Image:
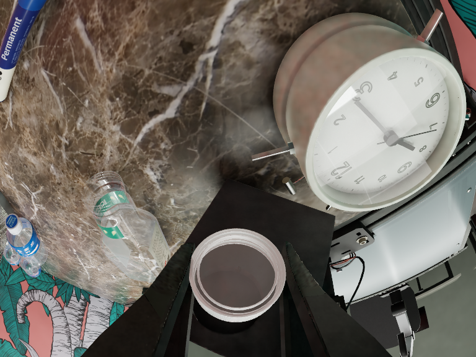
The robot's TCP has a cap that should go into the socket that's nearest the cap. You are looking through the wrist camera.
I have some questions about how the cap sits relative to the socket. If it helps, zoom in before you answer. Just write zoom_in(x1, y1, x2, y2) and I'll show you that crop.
zoom_in(140, 197, 300, 357)
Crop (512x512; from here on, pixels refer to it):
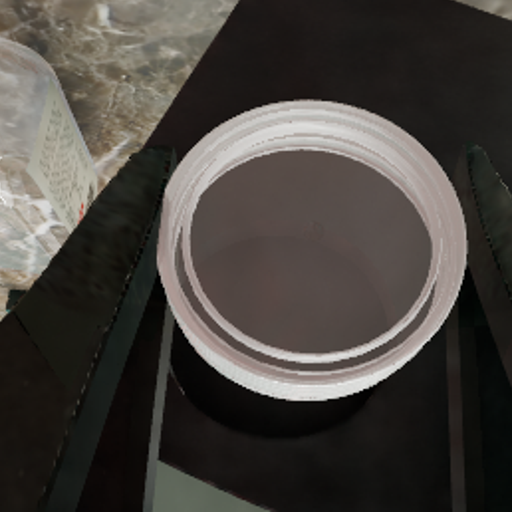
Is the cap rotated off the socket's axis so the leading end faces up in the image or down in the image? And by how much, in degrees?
Up, 1 deg
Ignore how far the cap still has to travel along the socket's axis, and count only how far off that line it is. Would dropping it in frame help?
Yes
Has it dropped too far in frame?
No
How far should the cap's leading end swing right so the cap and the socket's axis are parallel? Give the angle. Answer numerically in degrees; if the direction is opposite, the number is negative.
1
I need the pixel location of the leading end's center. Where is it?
(306, 265)
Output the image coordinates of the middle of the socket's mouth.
(278, 325)
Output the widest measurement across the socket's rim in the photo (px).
236 px
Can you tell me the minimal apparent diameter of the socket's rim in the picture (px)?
218 px
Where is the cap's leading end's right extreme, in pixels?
(442, 264)
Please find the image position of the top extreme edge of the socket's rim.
(281, 219)
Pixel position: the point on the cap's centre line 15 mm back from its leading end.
(313, 232)
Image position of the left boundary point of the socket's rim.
(160, 318)
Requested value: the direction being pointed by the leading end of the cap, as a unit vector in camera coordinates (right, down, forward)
[-0.07, 0.69, 0.72]
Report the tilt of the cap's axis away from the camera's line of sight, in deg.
17 deg
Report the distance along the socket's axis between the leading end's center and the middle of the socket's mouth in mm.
Unclear when looking along the axis: probably 17 to 31 mm. A side view would settle it.
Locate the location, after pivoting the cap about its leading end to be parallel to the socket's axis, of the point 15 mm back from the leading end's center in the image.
(311, 230)
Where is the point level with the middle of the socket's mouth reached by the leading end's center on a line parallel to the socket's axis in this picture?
(298, 310)
